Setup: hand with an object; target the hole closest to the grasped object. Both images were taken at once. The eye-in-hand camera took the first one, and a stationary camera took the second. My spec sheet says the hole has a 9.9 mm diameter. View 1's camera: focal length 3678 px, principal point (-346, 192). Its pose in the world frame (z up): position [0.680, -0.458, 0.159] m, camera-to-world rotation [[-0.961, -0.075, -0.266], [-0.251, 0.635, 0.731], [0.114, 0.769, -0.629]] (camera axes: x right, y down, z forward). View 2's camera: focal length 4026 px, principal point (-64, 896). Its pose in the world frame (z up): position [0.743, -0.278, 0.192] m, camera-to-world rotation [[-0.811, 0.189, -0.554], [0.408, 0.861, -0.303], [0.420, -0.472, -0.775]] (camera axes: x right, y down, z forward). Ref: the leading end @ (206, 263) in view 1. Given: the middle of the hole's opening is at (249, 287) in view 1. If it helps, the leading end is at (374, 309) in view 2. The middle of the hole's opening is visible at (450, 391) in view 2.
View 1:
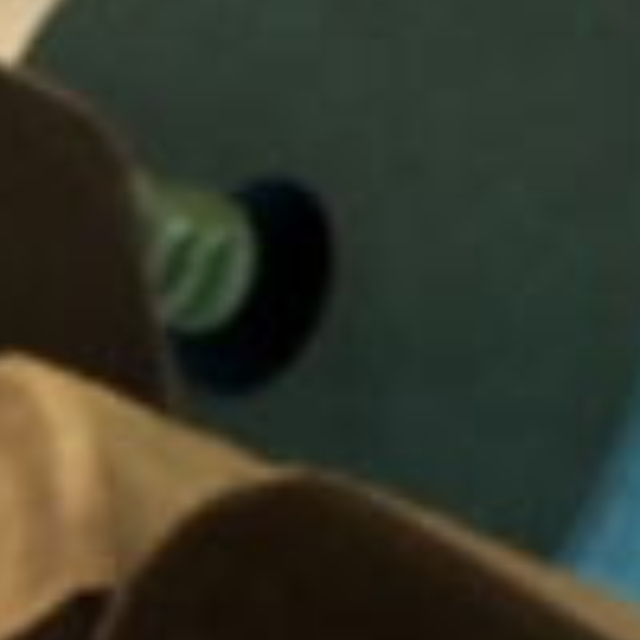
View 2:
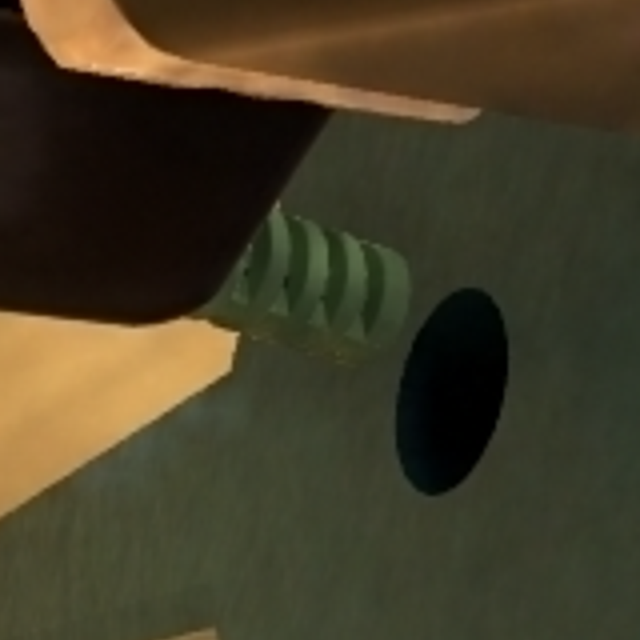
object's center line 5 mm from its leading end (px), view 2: (287, 281)
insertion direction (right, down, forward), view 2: [0.90, 0.14, 0.41]
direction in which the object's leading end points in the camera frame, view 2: [0.85, 0.19, 0.50]
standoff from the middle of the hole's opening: 5.1 mm
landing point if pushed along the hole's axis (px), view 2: (466, 330)
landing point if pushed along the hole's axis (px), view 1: (293, 298)
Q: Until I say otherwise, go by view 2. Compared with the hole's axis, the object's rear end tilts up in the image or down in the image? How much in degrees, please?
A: 4.2° up
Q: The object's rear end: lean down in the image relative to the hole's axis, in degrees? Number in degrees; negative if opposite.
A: -4.2
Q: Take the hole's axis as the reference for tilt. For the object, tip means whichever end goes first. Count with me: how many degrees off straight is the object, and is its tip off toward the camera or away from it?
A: 5.4 degrees, away from the camera.
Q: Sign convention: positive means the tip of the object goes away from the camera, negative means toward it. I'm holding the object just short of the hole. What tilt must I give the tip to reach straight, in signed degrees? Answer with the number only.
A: -5.4
